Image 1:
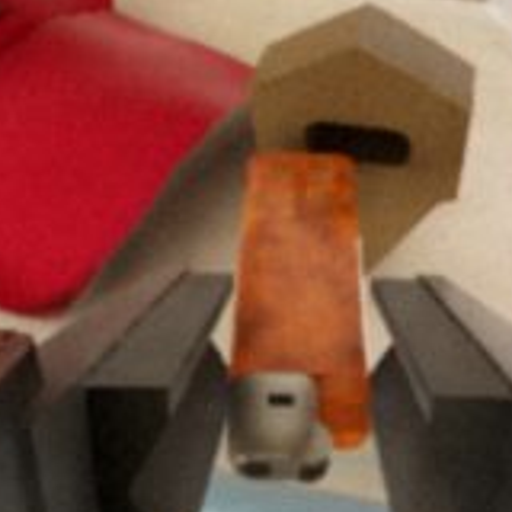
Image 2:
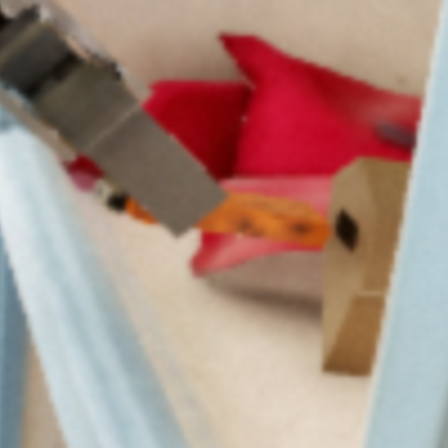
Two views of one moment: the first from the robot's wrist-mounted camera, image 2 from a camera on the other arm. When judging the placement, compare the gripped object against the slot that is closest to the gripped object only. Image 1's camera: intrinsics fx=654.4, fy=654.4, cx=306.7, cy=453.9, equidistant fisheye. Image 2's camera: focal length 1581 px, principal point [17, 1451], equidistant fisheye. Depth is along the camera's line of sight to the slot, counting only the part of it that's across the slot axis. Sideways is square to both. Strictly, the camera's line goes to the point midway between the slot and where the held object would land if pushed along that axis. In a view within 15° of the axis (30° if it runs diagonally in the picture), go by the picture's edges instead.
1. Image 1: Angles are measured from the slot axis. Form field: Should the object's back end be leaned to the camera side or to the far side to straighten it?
The back end should be leaned 11° to the far side.
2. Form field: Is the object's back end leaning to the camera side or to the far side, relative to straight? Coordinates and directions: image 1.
The back end leans 11° to the camera side.
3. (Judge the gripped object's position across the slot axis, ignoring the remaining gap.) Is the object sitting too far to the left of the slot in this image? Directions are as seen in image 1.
Yes
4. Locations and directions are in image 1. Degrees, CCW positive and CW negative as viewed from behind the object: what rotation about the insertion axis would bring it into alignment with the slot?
5°
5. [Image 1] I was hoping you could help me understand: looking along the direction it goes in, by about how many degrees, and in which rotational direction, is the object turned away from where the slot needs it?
5° clockwise
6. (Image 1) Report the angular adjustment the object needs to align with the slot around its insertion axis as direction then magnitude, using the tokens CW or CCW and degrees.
CCW 5
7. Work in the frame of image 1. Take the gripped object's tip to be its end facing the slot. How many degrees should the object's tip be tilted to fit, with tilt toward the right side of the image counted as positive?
11°
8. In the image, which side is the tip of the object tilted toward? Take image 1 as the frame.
Left
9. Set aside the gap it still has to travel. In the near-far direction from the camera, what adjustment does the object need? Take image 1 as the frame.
Move it nearer the camera.
